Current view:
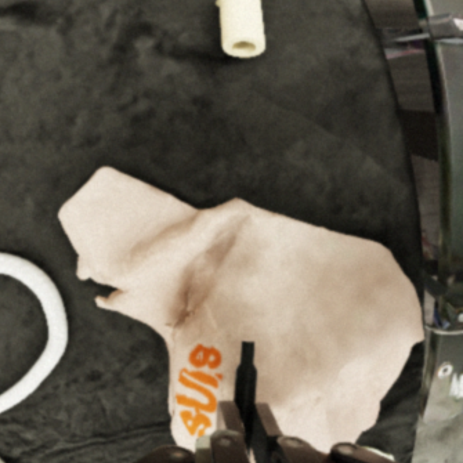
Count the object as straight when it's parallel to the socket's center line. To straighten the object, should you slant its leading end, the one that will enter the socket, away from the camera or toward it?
toward
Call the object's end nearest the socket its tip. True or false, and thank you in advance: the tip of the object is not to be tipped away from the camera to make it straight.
True
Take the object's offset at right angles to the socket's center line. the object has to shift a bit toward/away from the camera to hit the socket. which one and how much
away, 6.3 mm
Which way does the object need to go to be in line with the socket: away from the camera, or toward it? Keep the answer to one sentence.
It needs to go away from the camera.
